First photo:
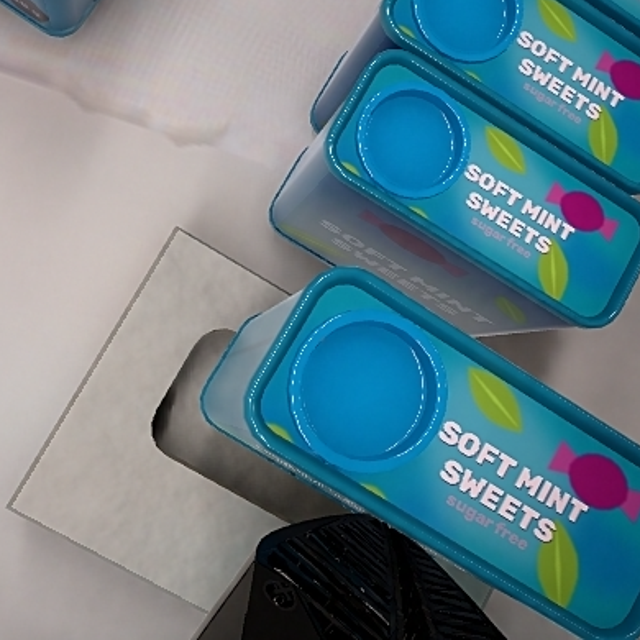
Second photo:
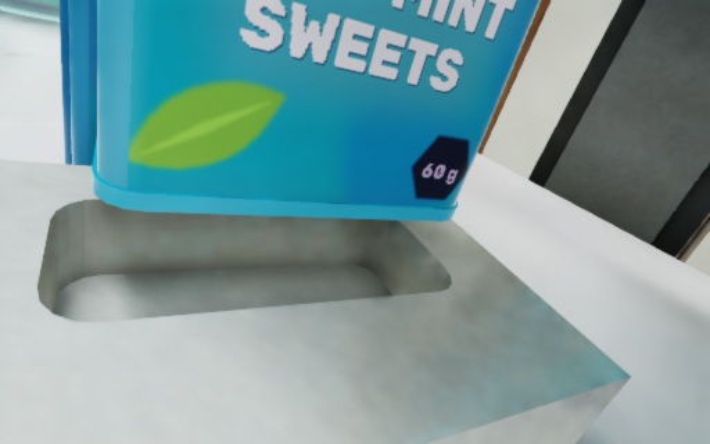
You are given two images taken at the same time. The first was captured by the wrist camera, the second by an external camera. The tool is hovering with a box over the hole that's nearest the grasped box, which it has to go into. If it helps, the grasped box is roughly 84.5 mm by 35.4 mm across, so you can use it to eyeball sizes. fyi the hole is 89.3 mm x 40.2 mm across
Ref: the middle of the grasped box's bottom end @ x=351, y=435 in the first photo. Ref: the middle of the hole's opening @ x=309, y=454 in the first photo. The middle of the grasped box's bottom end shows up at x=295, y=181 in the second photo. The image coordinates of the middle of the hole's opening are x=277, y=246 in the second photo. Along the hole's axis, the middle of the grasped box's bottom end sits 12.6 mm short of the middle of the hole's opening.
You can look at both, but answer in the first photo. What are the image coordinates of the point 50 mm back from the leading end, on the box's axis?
x=402, y=445

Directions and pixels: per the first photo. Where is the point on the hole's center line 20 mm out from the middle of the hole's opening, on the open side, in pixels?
x=323, y=460

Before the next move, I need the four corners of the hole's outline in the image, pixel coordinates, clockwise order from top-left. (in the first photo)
x=211, y=316, x=469, y=467, x=406, y=588, x=138, y=440

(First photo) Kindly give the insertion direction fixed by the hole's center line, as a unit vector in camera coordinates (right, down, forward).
[-0.20, 0.06, 0.98]

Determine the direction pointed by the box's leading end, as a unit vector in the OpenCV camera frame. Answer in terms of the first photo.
[-0.21, 0.09, 0.97]

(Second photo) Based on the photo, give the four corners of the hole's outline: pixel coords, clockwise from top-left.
x=54, y=196, x=389, y=209, x=466, y=289, x=28, y=328

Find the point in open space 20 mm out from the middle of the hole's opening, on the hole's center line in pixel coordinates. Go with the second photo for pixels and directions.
x=295, y=170

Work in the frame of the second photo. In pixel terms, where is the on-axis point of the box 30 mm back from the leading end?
x=323, y=56

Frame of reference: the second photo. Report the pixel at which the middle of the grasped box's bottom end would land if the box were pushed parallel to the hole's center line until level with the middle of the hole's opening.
x=284, y=224

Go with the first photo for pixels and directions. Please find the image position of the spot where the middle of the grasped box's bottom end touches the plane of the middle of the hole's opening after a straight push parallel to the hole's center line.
x=341, y=432

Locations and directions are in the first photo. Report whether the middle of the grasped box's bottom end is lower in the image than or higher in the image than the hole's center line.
Higher

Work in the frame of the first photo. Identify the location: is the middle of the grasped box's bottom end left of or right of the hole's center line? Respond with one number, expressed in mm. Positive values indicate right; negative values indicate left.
+9.4

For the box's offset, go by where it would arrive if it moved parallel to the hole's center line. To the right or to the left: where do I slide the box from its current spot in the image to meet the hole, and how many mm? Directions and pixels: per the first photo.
To the left, 9.4 mm

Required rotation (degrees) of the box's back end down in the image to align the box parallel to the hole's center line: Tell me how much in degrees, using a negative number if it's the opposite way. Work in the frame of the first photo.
+1

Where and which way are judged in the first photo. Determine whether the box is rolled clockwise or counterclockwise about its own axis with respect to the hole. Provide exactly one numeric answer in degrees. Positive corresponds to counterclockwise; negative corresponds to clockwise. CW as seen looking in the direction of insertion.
-2

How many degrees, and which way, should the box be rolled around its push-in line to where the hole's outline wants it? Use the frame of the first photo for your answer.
2° counterclockwise.

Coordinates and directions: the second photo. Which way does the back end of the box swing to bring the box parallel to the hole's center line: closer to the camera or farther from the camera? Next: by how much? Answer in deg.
Closer, 1°

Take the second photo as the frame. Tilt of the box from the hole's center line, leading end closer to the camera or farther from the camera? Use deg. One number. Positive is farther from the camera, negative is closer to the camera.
-1
